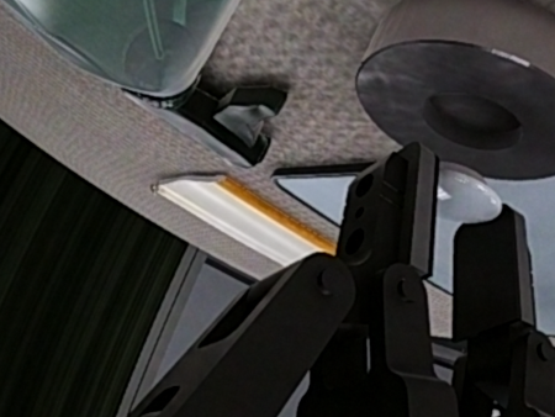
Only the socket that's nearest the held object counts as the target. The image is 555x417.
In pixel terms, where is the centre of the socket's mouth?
(471, 123)
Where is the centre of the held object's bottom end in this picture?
(453, 179)
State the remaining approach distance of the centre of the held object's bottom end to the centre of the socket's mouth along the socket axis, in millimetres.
17.1 mm
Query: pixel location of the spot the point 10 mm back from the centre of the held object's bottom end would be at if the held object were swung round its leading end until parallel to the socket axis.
(443, 211)
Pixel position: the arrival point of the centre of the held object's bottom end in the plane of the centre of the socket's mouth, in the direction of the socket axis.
(469, 128)
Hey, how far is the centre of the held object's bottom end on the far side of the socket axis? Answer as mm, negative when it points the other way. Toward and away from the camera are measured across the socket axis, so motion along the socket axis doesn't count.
3.2
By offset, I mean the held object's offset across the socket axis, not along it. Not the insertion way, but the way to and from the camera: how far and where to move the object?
3.2 mm closer to the camera
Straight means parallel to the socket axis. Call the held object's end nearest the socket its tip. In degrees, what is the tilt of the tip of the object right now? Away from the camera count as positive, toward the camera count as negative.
+1.6°
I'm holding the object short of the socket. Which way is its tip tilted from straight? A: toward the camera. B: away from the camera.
B
